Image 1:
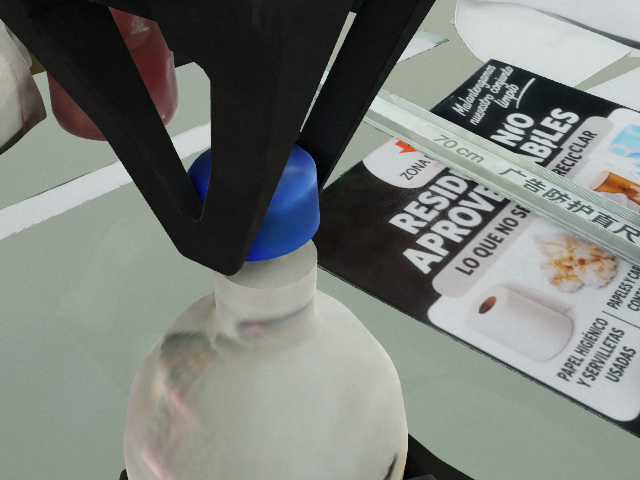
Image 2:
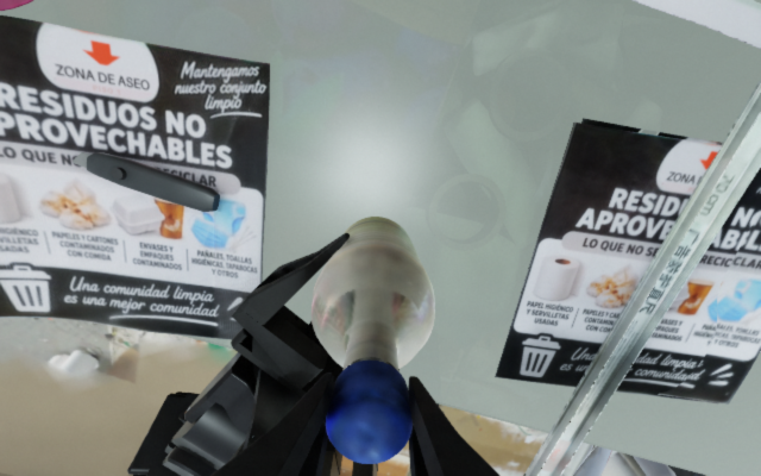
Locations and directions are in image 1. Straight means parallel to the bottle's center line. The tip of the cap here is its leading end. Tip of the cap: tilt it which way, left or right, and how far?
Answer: 5° to the left

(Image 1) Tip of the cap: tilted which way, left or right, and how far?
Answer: 5° to the right

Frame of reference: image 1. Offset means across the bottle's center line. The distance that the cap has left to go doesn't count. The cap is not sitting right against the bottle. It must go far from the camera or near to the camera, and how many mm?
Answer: Near to the camera, by 1 mm.

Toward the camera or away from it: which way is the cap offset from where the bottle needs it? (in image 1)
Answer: Away

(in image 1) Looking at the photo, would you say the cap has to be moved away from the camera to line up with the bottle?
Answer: No

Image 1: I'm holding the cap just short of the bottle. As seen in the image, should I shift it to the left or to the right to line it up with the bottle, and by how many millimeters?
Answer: To the right, 2 mm

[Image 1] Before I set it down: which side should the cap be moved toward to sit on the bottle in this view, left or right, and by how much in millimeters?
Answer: Right, 2 millimeters

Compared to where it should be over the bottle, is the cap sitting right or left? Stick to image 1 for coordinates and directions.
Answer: left

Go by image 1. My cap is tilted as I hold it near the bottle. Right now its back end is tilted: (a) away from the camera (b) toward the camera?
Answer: a

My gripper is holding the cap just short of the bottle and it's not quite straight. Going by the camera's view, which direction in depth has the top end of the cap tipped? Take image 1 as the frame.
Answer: Away from the camera
